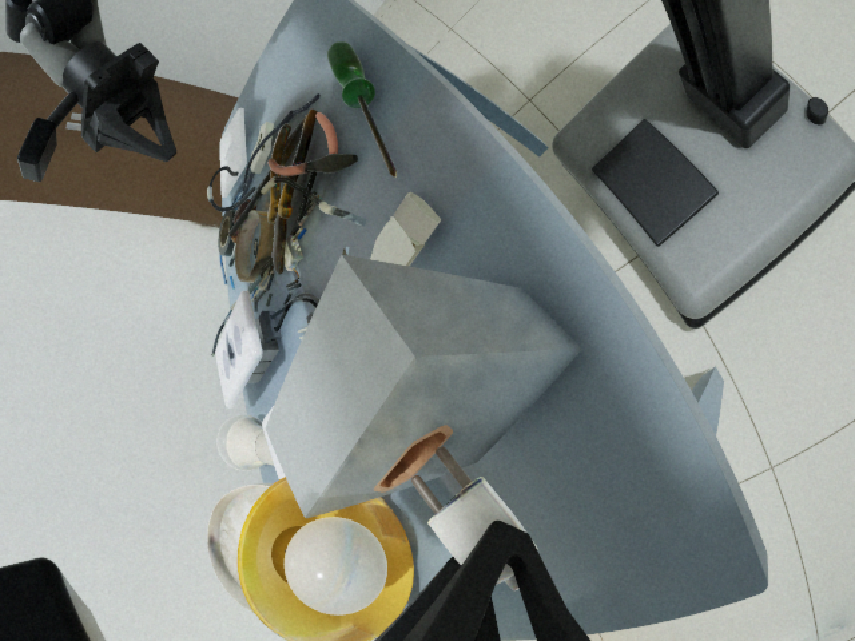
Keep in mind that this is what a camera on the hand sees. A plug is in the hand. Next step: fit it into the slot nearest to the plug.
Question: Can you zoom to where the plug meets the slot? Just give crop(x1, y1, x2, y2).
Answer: crop(350, 350, 590, 590)
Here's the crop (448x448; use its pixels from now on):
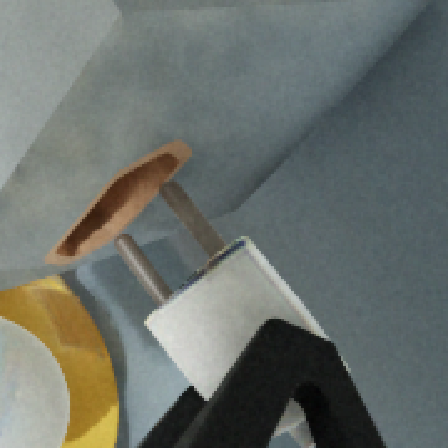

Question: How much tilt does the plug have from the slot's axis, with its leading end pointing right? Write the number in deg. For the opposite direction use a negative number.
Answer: -3

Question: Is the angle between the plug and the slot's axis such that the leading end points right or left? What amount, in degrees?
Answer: Left, 3°

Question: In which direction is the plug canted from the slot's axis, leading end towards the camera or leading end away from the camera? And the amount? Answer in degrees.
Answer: Towards, 1°

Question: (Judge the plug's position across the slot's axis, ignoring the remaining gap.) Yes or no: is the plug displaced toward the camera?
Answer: No

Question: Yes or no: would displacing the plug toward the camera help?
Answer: Yes

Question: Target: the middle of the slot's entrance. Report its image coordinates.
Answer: (116,209)

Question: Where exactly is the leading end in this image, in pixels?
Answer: (141,211)

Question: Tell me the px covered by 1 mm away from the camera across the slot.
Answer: 1.4

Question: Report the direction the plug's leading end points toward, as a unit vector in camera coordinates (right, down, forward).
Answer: [-0.57, -0.64, 0.51]

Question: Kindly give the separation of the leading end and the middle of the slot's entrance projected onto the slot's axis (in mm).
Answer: 2.0 mm

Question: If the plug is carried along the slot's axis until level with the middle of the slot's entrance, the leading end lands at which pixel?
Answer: (136,203)

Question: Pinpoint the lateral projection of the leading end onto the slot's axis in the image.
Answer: (121,217)

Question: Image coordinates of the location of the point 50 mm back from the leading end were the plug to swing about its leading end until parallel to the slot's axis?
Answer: (279,407)
